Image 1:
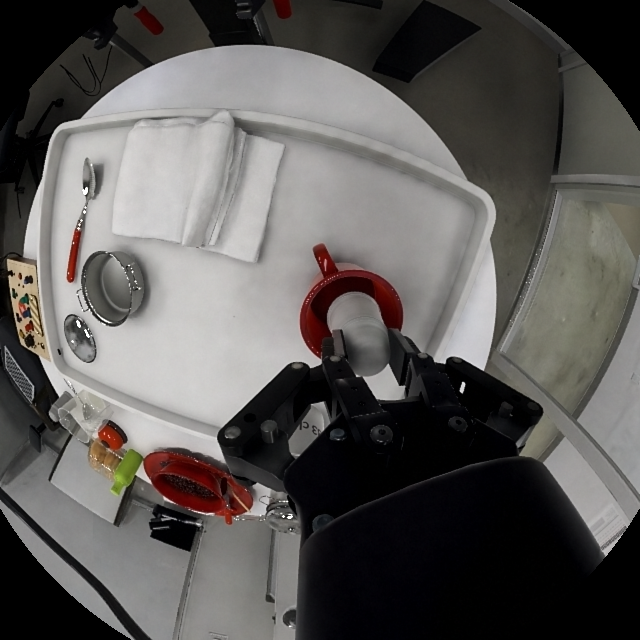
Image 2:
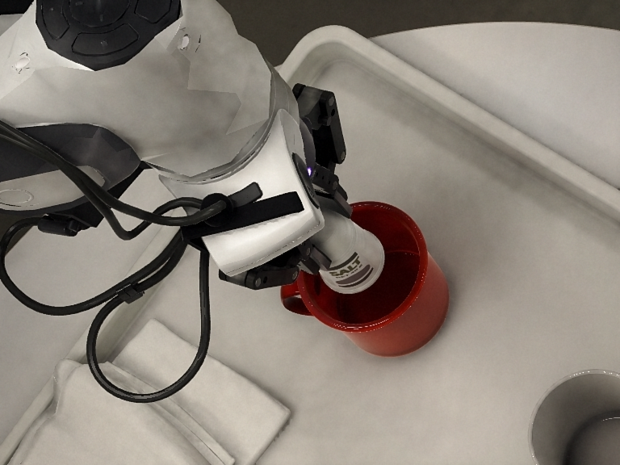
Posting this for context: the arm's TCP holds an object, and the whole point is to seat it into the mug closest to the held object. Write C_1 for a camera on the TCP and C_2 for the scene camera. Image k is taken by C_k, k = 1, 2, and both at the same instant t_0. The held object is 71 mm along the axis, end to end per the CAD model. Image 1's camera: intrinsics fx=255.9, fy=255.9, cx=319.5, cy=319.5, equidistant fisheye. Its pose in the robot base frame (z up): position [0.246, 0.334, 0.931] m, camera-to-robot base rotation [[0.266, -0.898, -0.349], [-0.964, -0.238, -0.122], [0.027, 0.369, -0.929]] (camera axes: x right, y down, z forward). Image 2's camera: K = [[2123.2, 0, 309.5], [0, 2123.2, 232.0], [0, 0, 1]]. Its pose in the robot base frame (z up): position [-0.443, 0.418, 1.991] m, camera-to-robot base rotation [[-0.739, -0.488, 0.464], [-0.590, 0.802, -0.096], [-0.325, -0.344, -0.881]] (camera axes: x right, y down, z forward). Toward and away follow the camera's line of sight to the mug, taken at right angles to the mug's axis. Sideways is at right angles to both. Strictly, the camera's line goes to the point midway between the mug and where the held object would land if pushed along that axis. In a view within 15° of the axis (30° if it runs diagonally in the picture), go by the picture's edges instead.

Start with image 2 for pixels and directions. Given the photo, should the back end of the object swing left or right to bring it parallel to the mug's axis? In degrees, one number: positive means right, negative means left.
+1
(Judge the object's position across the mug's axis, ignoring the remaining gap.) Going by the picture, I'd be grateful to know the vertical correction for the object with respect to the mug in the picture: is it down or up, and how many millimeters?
Down, 2.0 mm
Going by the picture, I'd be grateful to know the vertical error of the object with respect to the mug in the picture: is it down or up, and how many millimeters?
Up, 2.0 mm
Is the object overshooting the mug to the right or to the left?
left
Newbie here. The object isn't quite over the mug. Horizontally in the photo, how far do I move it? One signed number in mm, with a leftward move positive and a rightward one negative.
-5.4 mm
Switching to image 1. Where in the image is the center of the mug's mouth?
(353, 322)
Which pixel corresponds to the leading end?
(353, 317)
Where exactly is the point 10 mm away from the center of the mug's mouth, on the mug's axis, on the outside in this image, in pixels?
(355, 327)
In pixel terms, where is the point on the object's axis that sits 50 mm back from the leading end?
(364, 344)
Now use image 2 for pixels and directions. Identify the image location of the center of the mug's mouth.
(361, 264)
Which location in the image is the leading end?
(352, 261)
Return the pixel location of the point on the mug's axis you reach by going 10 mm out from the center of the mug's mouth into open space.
(356, 259)
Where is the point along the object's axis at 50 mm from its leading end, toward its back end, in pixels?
(327, 236)
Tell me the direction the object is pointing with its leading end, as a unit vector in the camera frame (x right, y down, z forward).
[0.34, 0.34, 0.88]
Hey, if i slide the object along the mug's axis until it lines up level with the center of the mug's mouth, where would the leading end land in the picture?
(353, 262)
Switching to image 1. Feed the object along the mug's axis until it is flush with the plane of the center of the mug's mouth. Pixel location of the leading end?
(353, 316)
